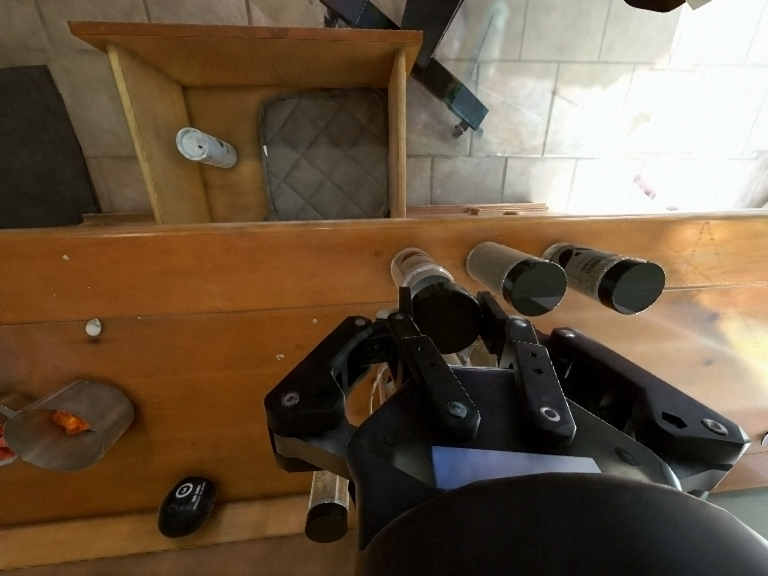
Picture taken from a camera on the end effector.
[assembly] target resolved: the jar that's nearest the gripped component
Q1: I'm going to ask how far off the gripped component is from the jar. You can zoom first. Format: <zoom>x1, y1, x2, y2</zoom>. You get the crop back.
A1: <zoom>370, 240, 520, 390</zoom>
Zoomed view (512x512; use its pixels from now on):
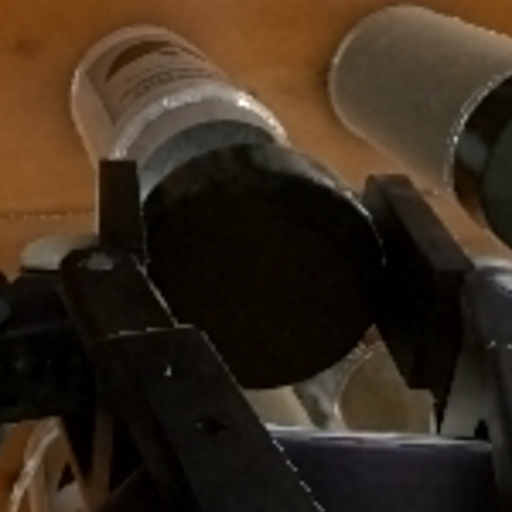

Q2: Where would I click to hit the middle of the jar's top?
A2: (216, 203)

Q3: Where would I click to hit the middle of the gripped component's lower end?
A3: (246, 252)

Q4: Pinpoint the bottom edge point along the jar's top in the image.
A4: (210, 287)

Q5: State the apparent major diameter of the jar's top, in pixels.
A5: 189

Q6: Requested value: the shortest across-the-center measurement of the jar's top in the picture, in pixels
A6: 166

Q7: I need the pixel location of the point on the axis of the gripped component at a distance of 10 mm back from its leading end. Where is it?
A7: (255, 281)

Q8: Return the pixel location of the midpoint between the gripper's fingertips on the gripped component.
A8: (243, 212)

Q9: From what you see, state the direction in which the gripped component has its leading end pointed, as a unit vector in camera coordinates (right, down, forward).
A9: [0.05, -0.40, 0.91]

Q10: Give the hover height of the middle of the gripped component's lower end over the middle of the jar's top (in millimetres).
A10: 27.5

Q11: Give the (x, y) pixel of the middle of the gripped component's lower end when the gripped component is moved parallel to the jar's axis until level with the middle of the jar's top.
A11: (207, 197)

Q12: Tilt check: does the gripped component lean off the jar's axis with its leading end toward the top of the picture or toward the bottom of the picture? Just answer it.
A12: Up

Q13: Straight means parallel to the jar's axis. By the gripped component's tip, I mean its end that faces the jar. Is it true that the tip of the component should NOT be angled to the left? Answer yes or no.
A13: no

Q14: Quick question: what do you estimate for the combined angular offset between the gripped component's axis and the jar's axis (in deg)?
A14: 9
